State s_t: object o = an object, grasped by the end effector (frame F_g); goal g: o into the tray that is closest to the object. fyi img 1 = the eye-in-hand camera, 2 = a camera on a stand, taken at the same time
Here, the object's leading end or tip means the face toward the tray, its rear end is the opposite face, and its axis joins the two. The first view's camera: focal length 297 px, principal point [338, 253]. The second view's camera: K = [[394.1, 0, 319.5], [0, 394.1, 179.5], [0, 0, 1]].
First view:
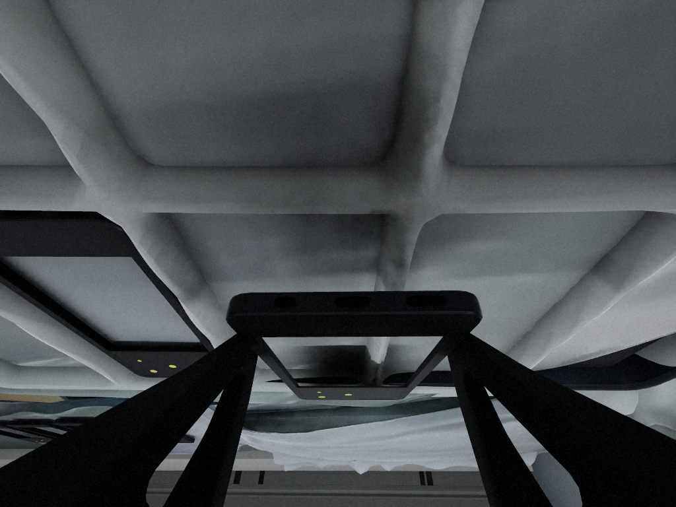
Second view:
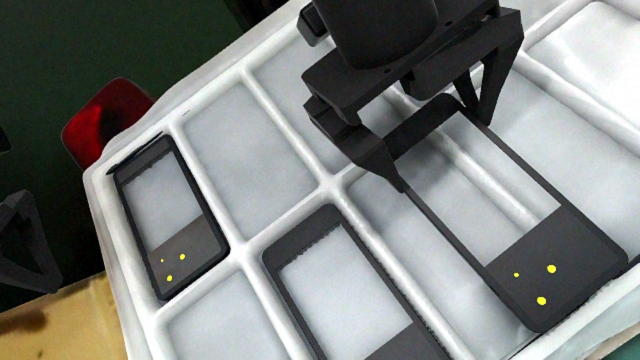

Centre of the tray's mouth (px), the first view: [295, 336]
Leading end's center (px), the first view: [351, 362]
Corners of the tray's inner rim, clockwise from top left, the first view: [117, 213], [409, 212], [371, 388], [249, 387]
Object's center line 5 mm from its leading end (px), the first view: [351, 372]
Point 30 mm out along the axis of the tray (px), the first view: [288, 396]
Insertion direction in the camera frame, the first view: [0.01, -0.75, 0.66]
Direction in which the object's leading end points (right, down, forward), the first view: [0.01, -0.83, 0.56]
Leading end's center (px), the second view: [484, 201]
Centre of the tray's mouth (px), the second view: [447, 229]
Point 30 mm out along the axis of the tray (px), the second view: [446, 216]
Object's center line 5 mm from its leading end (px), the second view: [485, 199]
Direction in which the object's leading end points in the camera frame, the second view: [0.22, 0.31, 0.92]
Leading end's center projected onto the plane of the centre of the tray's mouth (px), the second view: [483, 207]
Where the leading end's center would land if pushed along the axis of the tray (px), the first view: [351, 339]

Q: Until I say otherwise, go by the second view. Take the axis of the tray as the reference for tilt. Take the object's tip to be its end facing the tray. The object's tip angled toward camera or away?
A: away

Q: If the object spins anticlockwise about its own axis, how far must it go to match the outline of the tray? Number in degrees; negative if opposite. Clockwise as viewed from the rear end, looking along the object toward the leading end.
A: -1

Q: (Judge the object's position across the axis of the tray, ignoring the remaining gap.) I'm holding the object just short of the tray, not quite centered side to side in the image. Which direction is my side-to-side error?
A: Rightward.

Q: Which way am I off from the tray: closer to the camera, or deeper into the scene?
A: Deeper into the scene.

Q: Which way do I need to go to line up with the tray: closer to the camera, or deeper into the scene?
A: Closer to the camera.

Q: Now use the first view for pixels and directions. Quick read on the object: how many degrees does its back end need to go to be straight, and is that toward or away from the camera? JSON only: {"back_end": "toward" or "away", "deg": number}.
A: {"back_end": "toward", "deg": 7}

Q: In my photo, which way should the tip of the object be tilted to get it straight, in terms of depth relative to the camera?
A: Away from the camera
